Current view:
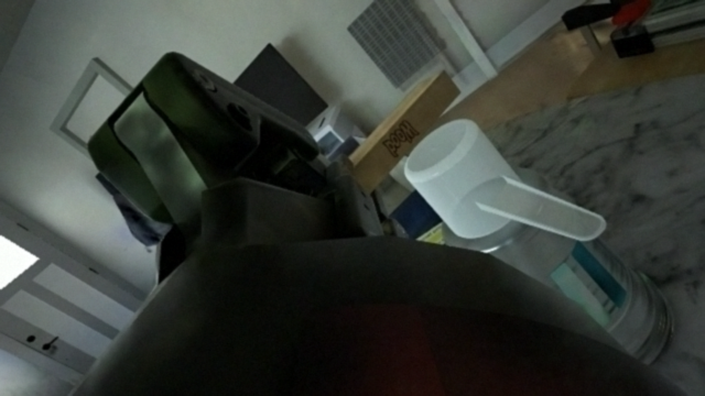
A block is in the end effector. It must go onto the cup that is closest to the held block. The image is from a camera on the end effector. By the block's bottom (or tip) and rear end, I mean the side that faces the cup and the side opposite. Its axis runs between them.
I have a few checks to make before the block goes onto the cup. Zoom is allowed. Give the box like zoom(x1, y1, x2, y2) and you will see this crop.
zoom(320, 30, 530, 240)
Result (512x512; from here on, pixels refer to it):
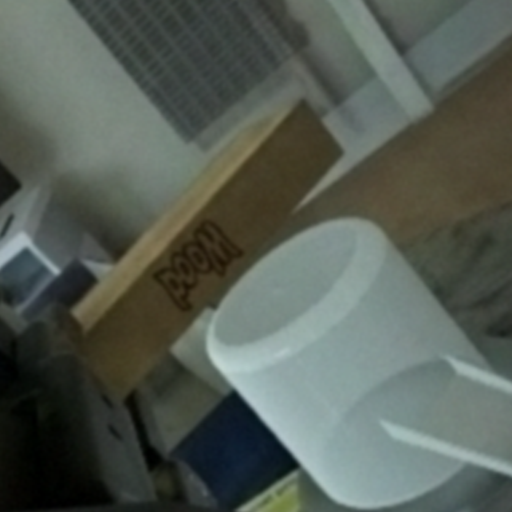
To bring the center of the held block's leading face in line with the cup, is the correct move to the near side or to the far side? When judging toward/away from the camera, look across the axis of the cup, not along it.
Far side
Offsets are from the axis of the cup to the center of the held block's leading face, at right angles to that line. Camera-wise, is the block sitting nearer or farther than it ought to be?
nearer
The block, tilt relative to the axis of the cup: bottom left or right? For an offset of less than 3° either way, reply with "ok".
ok
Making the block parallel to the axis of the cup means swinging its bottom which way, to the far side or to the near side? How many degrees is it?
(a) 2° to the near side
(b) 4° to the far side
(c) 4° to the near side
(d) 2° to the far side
b
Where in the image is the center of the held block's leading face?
(204, 284)
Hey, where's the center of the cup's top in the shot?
(282, 283)
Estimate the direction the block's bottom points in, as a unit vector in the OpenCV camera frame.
[0.68, 0.68, 0.28]
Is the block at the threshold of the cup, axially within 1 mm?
No
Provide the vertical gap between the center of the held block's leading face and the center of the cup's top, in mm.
12
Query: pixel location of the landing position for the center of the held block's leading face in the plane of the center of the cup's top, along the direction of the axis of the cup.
(239, 324)
